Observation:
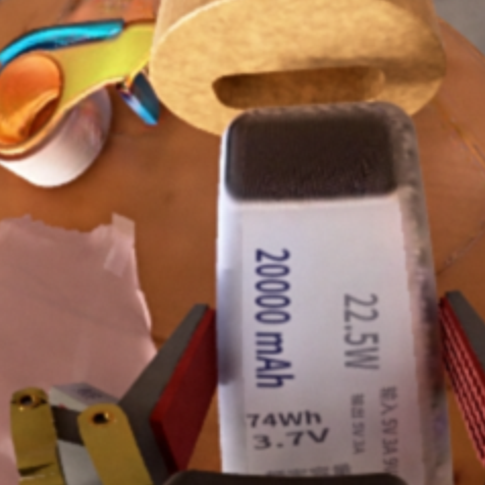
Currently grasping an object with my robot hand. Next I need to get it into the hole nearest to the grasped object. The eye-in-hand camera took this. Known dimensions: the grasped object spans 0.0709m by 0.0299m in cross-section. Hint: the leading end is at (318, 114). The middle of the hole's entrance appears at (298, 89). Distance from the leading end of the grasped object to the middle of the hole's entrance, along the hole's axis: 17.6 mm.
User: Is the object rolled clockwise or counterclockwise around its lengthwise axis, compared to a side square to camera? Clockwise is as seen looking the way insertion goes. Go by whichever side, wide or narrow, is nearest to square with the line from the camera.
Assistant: Counterclockwise

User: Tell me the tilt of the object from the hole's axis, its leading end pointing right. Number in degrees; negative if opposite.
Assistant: 1

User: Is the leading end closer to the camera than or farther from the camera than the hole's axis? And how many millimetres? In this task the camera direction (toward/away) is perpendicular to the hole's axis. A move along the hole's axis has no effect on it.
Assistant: 11 mm closer

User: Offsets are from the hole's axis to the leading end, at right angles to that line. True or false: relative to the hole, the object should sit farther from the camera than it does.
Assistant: True

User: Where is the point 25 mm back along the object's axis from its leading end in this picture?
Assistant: (320, 176)

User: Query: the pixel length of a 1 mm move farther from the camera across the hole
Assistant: 1.2

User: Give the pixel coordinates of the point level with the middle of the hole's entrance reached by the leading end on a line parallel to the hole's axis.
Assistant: (316, 75)
